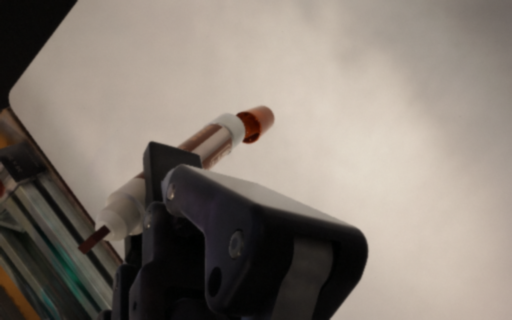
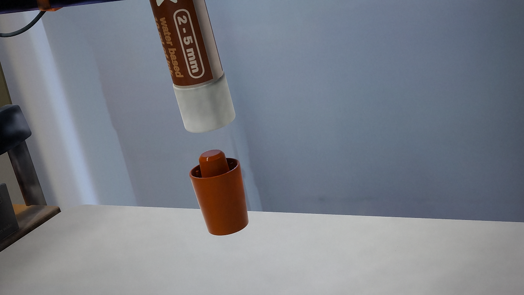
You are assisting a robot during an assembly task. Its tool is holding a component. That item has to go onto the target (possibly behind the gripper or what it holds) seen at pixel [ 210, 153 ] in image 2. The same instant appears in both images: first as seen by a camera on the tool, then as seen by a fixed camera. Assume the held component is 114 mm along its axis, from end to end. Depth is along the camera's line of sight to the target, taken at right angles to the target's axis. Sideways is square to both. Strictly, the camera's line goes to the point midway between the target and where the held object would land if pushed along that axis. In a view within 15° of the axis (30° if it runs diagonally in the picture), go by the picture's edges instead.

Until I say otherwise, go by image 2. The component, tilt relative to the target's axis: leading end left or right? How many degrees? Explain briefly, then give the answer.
Leading end at [210, 121]
30 mm back along its center line: [187, 39]
If it were straight, that would be at [189, 36]
The difference has a component of 2.5 px left
At about 3.04 px/mm, that's 2.5 / 3.04 = 0.8 mm
Its rear end leans asin(0.8 / 30) = 2° that way, so its leading end points right
Final answer: right, 2 degrees
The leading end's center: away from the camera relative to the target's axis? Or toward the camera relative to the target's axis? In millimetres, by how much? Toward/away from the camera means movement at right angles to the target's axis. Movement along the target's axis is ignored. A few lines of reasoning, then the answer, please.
Image 2: leading end at [210, 121], target at [210, 153]
Image 1: leading end at [229, 129], target at [241, 130]
Let g be the gap along the axis, d the offset away from image 2's camera, and s the offset to the right in image 2
s ≈ 2.4 mm
In image 2 it looks 10.5 mm out along the axis: 0.95 g + 0.32 d = 10.5
In image 1 it looks -3.7 mm across the axis (down is positive): -0.74 d - 0.67 s = -3.7
Solving: g = 10.1 mm, d = 2.8 mm
Final answer: away, 2.8 mm
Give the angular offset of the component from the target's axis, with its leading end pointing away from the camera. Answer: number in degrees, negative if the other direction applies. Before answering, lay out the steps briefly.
If it were straight, the component would be seen about 74° from end-on
It's seen about 69° from end-on
Its rear end leans 74 - 69 = 5° toward the camera, so its leading end points away from the camera
Final answer: 5
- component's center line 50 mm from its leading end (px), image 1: [183, 166]
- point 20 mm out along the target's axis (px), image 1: [224, 141]
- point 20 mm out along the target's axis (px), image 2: [197, 98]
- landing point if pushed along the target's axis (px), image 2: [216, 149]
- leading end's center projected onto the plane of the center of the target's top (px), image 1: [238, 124]
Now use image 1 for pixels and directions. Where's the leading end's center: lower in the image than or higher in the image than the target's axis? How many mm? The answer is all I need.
higher, 3.7 mm
